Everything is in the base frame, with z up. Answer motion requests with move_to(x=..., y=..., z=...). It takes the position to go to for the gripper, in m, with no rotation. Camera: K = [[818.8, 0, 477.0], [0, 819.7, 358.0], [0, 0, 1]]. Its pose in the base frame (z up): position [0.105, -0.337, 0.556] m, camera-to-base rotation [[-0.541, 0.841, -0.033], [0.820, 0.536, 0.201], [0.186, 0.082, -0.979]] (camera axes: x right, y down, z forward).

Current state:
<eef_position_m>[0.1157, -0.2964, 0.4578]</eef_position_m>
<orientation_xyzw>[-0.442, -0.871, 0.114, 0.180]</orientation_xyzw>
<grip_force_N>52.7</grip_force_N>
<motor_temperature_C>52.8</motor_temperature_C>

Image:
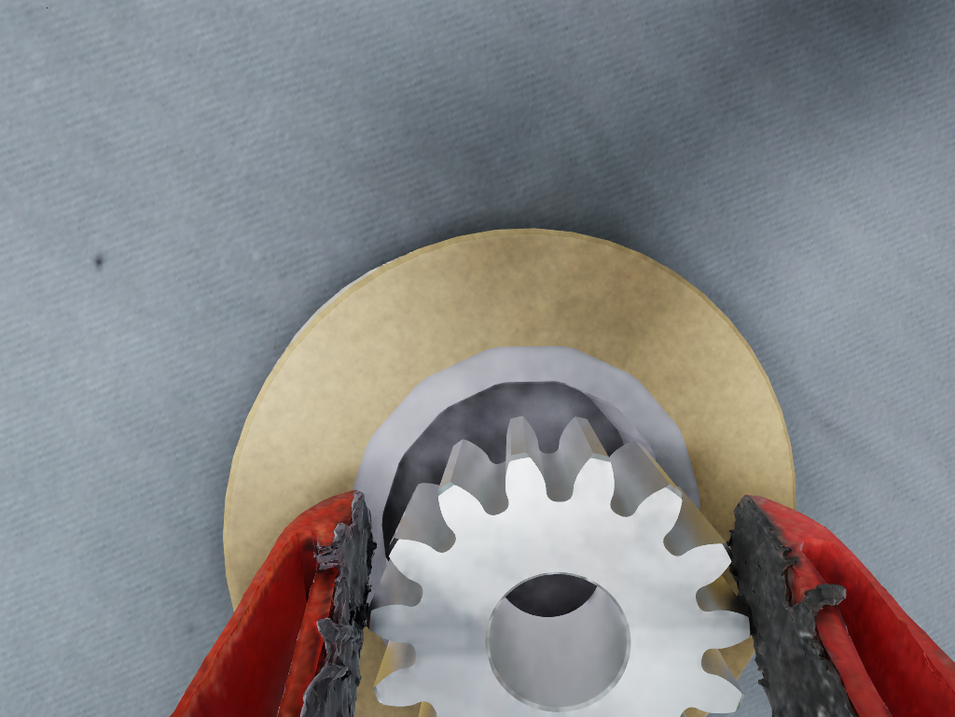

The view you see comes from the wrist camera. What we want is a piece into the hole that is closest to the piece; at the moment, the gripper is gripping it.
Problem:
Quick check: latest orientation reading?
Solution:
[-0.442, -0.871, 0.114, 0.180]
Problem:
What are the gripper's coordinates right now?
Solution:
[0.1157, -0.2964, 0.4578]
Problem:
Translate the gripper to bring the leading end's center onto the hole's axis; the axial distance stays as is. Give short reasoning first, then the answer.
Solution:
Now at [0.1157, -0.2964, 0.4578]
Move by [-0.0026, -0.0031, 0.0000]
x: 0.1157 - 0.0026 = 0.1131
y: -0.2964 - 0.0031 = -0.2995
z: 0.4578 + 0.0000 = 0.4578
Final answer: move_to(x=0.1131, y=-0.2995, z=0.4578)
